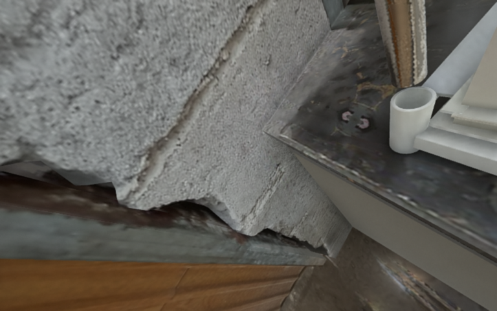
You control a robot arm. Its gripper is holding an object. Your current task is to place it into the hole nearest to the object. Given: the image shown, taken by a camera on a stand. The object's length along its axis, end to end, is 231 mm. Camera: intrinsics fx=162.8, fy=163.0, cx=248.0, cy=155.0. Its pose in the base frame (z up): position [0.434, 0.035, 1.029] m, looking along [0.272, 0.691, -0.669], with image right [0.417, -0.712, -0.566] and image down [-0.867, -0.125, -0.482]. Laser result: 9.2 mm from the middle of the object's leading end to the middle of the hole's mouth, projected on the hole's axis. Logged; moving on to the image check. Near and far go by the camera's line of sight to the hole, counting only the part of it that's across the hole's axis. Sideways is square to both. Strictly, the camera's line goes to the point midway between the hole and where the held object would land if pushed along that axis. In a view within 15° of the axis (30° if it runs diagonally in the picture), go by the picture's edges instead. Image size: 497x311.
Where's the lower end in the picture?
(408, 77)
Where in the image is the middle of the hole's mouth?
(412, 98)
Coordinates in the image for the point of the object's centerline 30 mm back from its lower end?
(402, 32)
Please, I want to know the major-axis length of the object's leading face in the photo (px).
37 px
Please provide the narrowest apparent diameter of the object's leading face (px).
17 px
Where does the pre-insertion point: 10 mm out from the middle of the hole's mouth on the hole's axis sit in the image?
(414, 86)
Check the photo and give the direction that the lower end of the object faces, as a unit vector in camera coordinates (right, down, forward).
[0.66, 0.48, 0.58]
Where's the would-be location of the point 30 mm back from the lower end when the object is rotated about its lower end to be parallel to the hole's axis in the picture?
(414, 28)
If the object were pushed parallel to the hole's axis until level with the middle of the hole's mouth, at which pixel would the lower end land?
(407, 89)
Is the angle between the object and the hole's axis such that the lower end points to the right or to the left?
right
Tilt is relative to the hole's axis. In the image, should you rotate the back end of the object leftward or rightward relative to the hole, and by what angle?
Rightward, 7°
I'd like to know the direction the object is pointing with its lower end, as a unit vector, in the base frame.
[0.02, -0.13, -0.99]
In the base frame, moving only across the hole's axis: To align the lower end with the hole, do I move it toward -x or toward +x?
-x
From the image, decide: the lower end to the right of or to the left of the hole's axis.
left
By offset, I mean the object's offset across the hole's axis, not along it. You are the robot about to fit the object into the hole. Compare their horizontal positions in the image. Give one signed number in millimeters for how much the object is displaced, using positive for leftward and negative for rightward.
+3 mm
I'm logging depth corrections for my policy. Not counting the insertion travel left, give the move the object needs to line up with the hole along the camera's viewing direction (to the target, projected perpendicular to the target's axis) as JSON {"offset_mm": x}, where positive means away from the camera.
{"offset_mm": -8}
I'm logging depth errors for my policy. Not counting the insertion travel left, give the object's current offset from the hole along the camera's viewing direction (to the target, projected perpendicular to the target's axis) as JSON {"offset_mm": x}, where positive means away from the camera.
{"offset_mm": 8}
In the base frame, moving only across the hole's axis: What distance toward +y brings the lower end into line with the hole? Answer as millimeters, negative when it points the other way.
-3
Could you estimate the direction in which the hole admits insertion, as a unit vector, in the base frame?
[0.00, 0.00, -1.00]
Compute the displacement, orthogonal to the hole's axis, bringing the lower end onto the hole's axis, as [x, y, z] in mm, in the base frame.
[-8.2, -3.2, 0.0]
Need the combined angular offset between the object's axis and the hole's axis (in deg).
8°
